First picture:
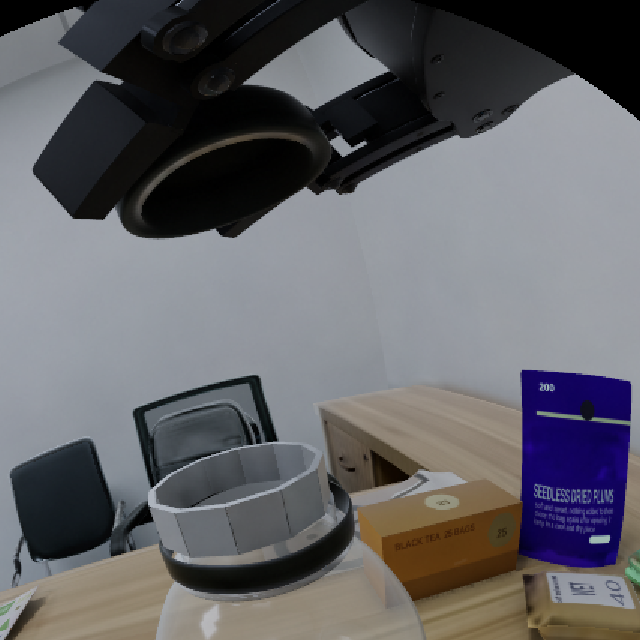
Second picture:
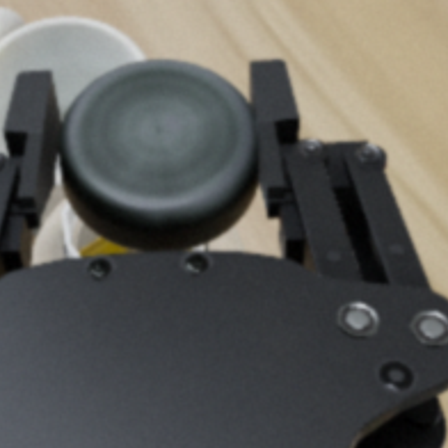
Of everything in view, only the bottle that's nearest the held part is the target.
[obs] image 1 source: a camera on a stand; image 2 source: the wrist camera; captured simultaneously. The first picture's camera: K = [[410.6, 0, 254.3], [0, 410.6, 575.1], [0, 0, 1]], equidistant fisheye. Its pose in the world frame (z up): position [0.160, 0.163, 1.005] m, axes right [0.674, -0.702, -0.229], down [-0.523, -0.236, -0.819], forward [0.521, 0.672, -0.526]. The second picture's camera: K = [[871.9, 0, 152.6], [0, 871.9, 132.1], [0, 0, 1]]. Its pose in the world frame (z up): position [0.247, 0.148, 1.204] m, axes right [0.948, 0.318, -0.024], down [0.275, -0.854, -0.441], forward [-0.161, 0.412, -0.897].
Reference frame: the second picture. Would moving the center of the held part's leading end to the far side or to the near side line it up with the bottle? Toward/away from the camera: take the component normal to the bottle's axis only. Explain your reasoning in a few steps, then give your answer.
The second picture: bottom at (160,166), bottle at (127,219)
The first picture: bottom at (228,188), bottle at (233,470)
Let g be the gap along the axis, d the offset away from the second picture's camera, and s the offset to the right in the second picture
s ≈ 9.0 mm
In the second picture it looks 9.9 mm out along the axis: 0.35 g + 0.93 d - 0.05 s = 9.9
In the first picture it looks 54.4 mm out along the axis: 0.96 g + 0.13 d + 0.26 s = 54.4
Solving: g = 55.6 mm, d = -9.8 mm
So: Far side
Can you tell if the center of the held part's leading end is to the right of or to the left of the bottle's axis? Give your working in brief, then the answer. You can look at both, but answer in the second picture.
Bottom at (160,166), bottle at (127,219)
Gap along the axis ≈ 55.8 mm
Pushed straight on, it lands at (164,251)
Its miss has a component of 33.4 px right
Scale that way ≈ 3.72 px/mm
Offset = 33.4 / 3.72 = 9.0 mm
So: Right
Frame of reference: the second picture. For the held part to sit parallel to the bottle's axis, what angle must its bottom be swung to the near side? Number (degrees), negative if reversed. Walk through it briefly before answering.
If it were straight, the held part would be seen about 24° from end-on
It's seen about 34° from end-on
Its upper end leans 34 - 24 = 10° to the far side, so its bottom points to the near side
So: -10
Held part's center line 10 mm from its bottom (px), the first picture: (209,152)
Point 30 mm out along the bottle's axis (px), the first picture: (192,321)
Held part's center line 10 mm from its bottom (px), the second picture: (159,138)
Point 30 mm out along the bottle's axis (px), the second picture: (121,175)
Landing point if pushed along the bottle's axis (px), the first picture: (293,450)
